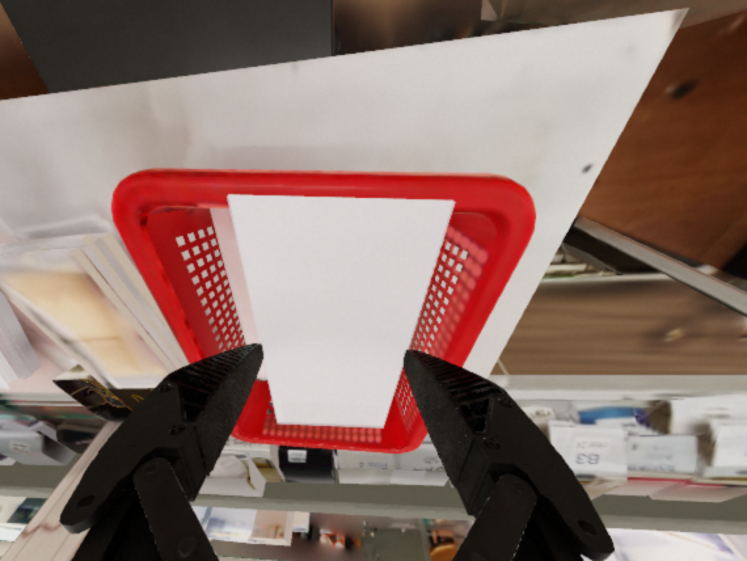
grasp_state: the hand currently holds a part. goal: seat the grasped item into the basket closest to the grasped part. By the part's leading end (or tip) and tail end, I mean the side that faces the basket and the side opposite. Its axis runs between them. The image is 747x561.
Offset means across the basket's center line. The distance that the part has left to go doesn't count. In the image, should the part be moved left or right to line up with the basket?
Left
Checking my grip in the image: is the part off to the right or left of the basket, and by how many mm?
Right, 8.9 mm
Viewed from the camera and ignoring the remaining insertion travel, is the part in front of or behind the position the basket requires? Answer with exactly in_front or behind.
in_front
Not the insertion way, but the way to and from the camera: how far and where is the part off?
28.0 mm too close to the camera
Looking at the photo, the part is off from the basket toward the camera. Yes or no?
Yes
